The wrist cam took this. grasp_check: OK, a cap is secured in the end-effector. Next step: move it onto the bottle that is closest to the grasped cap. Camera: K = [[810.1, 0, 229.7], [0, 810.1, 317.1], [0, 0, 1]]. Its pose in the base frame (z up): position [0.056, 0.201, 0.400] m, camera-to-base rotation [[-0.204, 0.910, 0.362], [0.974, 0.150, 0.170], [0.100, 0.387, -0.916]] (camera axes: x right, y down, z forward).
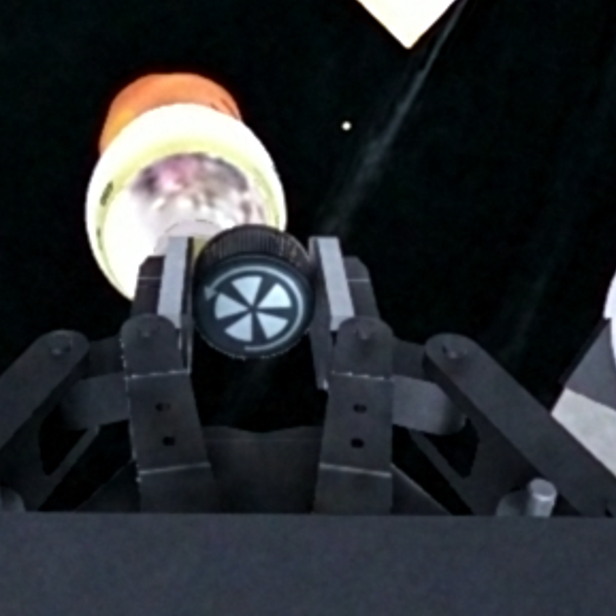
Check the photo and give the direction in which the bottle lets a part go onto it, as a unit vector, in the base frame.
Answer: [0.00, 0.00, -1.00]
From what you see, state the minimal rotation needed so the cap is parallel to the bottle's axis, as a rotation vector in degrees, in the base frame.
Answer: [-4, -11, 0]
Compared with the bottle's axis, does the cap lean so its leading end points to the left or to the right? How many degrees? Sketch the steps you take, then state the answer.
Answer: Leading end at (251, 277)
10 mm back along its center line: (252, 296)
If it were straight, that would be at (256, 290)
The difference has a component of 5.7 px to the left
At about 3.94 px/mm, that's 5.7 / 3.94 = 1.4 mm
Its tail end leans asin(1.4 / 10) = 8° that way, so its leading end points to the right
So: right, 8 deg
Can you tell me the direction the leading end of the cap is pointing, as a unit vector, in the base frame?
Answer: [-0.18, 0.07, -0.98]
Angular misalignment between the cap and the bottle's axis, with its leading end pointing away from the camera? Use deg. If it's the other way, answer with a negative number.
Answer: -8
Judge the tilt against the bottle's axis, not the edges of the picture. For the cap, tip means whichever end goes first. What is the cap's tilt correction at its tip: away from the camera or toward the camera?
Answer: The tip needs 8° away from the camera.
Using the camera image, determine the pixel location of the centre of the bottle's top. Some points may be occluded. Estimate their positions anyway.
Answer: (198, 276)
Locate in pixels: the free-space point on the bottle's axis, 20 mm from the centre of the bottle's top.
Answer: (203, 303)
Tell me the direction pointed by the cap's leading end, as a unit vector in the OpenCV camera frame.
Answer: [0.01, -0.54, 0.84]
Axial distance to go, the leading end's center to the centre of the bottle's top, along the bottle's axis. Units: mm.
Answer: 9.1 mm
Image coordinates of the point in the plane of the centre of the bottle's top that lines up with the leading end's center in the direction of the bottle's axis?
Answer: (247, 265)
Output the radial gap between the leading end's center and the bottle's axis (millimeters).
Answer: 13.9 mm
